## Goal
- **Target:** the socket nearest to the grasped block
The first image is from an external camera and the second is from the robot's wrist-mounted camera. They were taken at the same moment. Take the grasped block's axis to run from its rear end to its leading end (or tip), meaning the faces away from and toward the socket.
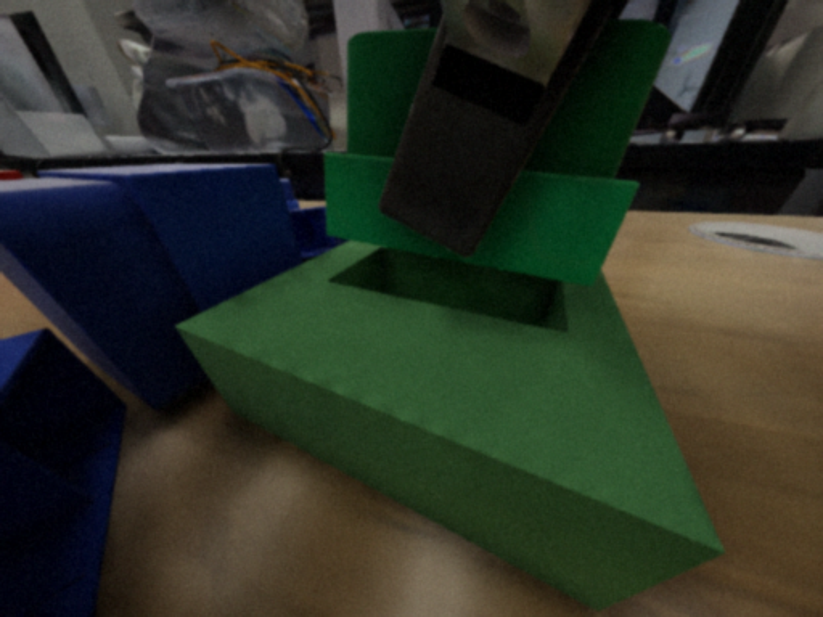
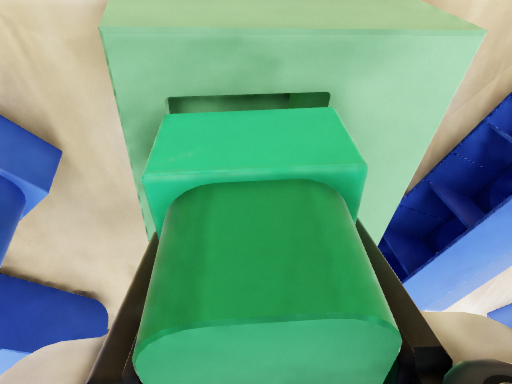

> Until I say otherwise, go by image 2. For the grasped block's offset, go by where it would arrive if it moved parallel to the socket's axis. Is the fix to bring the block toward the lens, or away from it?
Away from the lens, 2 mm.
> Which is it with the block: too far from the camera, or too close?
Too close to the camera, 2 mm.
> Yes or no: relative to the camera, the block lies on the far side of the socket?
No
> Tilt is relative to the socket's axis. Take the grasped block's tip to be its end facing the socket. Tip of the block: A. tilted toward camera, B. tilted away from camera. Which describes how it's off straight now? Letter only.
B
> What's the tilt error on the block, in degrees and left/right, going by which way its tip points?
8° right
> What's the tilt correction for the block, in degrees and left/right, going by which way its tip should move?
8° left
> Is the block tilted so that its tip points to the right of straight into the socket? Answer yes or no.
yes
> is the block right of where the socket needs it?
yes
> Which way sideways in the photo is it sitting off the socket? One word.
right
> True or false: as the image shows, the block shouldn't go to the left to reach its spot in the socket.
False
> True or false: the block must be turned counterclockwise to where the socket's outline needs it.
False
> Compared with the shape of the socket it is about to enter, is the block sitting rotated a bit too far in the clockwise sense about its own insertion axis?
No
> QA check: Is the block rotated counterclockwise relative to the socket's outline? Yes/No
Yes
